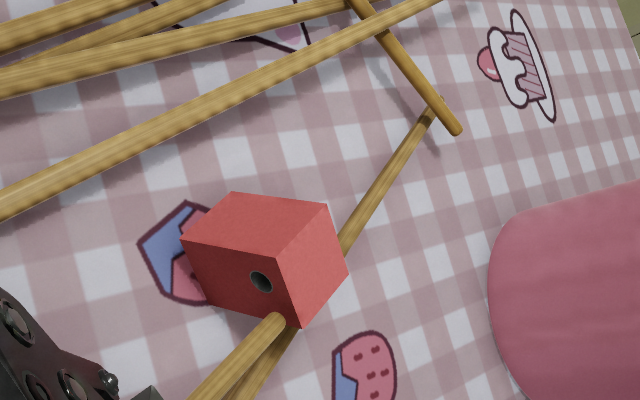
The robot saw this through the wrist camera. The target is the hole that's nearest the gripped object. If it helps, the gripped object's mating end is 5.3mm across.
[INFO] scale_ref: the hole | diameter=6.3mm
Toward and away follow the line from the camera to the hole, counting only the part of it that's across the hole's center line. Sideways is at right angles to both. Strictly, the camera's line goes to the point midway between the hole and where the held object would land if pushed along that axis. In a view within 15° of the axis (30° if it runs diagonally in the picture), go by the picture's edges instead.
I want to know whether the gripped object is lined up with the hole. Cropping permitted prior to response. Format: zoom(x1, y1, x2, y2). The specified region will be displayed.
zoom(180, 210, 340, 370)
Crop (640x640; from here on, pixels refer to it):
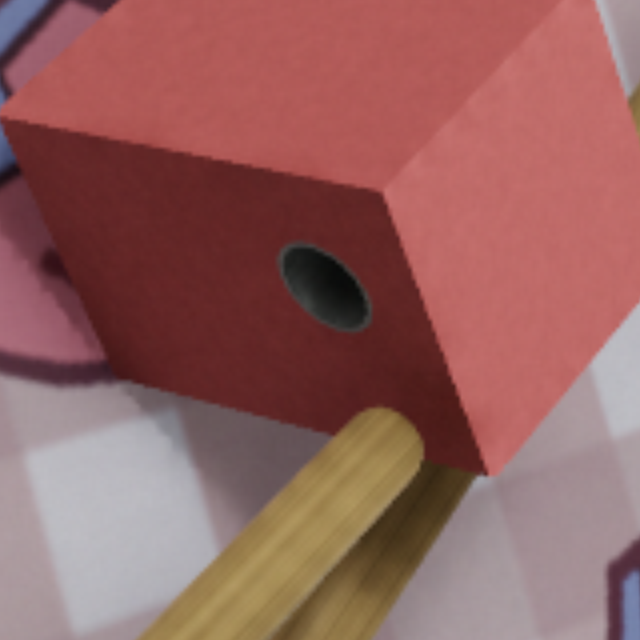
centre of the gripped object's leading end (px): [395, 435]
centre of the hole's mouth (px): [324, 287]
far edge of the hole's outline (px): [307, 308]
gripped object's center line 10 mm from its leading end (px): [307, 528]
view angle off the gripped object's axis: 49°
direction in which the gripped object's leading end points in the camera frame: [0.48, -0.43, 0.77]
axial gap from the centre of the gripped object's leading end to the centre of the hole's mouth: 2.3 mm
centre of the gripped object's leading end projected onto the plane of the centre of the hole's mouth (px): [416, 410]
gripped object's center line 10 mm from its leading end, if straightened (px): [299, 546]
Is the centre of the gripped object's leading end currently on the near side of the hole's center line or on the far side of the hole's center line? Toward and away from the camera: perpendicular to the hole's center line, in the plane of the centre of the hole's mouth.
far side
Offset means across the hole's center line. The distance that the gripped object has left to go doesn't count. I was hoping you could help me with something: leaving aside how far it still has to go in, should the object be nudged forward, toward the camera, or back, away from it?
forward
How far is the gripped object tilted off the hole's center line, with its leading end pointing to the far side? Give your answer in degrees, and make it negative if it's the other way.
11
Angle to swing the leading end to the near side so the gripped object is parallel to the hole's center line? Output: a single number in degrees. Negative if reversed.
11
